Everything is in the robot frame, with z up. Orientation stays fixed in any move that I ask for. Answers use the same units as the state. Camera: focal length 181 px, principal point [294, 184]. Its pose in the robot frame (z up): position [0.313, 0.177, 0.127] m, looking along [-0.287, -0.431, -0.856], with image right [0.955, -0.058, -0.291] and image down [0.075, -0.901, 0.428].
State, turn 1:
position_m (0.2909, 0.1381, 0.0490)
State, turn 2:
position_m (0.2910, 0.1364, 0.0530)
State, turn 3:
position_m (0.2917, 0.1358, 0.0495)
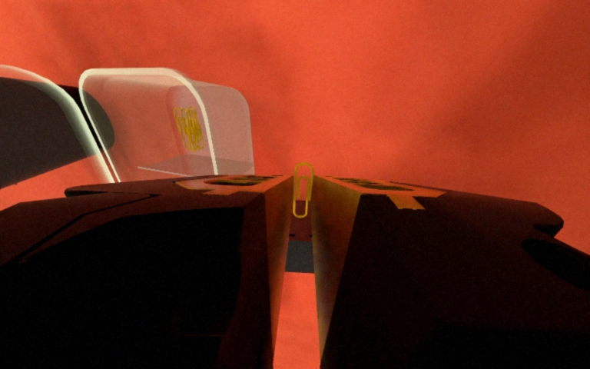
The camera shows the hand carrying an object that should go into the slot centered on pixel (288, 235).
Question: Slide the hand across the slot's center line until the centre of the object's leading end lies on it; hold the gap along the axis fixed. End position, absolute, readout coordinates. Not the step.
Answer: (0.2832, 0.1364, 0.0449)

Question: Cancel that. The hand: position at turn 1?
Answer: (0.2909, 0.1381, 0.0490)
